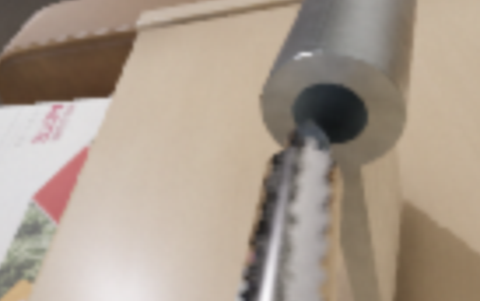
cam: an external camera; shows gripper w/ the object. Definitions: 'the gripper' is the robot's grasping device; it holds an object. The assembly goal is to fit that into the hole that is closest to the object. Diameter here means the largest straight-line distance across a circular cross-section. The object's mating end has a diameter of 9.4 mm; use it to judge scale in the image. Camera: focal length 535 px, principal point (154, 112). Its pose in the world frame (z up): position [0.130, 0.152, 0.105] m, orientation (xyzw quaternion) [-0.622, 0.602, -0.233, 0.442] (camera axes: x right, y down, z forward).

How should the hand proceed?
Tilt the object's tail end 5° left and 3° away from the camera, pivoting on its leading end. Move the object 2 mm right and 1 mm away from the camera. Then guide it straight in.
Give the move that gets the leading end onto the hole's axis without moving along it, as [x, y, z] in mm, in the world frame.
[-0.4, -1.7, -1.7]
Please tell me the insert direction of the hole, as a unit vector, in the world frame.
[0.97, -0.24, 0.00]
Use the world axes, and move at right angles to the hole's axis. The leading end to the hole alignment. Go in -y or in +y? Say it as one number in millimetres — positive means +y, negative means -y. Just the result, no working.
-2
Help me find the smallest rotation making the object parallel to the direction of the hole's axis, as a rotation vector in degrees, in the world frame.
[0, -1, -6]
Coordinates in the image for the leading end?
(309, 123)
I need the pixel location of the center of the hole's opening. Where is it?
(328, 114)
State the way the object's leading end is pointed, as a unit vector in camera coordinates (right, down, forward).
[0.31, -0.54, 0.78]
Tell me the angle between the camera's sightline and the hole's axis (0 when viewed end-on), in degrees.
35°
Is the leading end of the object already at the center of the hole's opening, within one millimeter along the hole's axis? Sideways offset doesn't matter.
No
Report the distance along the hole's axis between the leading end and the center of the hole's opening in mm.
5 mm
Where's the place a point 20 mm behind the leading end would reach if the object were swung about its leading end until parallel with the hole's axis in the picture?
(278, 222)
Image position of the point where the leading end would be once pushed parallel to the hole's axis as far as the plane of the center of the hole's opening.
(315, 104)
